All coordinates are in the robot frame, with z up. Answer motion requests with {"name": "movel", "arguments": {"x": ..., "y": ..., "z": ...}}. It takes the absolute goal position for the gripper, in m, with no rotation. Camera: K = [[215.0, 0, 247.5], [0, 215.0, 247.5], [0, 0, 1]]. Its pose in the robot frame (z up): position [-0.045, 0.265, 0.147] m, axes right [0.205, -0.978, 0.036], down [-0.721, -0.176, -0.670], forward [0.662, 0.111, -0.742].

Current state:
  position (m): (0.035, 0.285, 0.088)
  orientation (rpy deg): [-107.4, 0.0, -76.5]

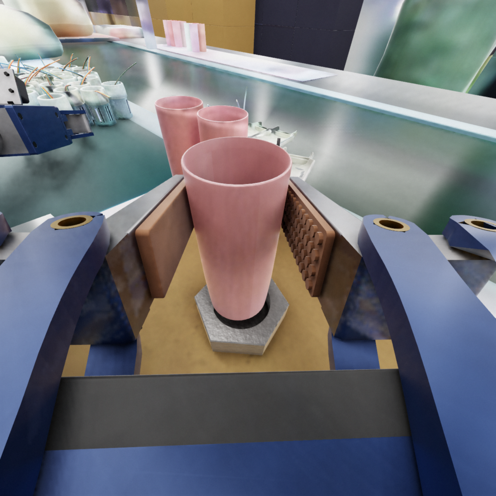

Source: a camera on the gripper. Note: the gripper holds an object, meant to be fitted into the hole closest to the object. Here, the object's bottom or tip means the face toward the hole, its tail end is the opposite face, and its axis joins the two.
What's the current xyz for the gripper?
(0.035, 0.285, 0.088)
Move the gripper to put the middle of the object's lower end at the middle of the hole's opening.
{"name": "movel", "arguments": {"x": 0.032, "y": 0.282, "z": 0.088}}
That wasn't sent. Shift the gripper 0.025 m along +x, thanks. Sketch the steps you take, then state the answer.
Now at (0.035, 0.285, 0.088)
Move by (0.025, 0.000, 0.000)
x: 0.035 + 0.025 = 0.060
y: 0.285 + 0.000 = 0.285
z: 0.088 + 0.000 = 0.088
=> {"name": "movel", "arguments": {"x": 0.060, "y": 0.285, "z": 0.088}}
